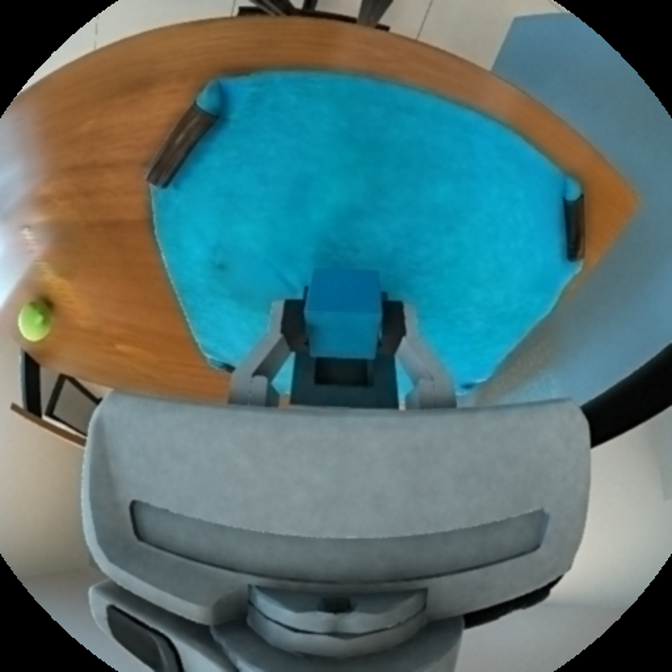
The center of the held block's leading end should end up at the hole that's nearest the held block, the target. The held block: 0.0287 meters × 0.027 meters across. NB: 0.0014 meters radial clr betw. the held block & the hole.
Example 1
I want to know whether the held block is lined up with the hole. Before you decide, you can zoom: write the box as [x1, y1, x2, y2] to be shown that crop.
[240, 260, 420, 440]
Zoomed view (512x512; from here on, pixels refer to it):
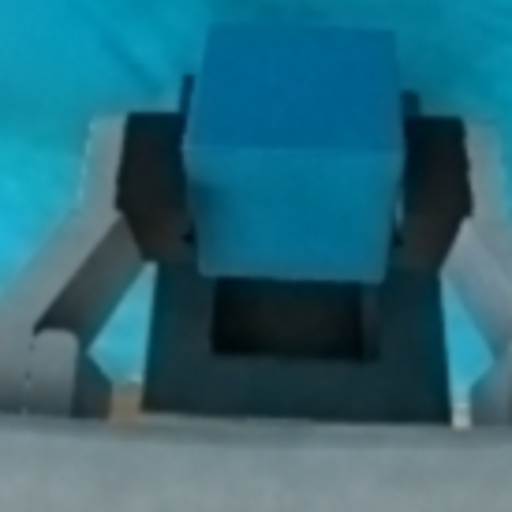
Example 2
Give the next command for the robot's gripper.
Swing the held block's rear end 5.2 deg right and 2.5 deg closer to the camera, pivoting on its leading end. Move the held block 2.4 mm right. Then slide it straight in.
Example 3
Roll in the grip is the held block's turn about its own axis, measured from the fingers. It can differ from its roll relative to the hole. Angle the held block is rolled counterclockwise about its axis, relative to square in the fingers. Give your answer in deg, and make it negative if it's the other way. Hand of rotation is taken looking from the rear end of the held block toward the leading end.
-1.9
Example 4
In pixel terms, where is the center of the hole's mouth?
(295, 286)
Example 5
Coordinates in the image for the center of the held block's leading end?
(295, 213)
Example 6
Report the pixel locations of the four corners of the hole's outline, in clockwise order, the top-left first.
(217, 217), (373, 227), (380, 361), (206, 352)
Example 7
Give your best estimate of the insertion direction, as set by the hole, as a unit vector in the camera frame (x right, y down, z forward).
[-0.07, 0.58, 0.81]
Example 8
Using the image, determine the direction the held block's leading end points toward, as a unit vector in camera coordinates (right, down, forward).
[0.01, 0.63, 0.78]
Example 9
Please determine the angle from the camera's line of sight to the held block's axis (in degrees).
39.0 deg
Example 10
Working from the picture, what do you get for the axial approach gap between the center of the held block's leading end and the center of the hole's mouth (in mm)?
23.3 mm
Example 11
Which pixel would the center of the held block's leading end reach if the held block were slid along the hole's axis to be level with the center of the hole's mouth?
(283, 284)
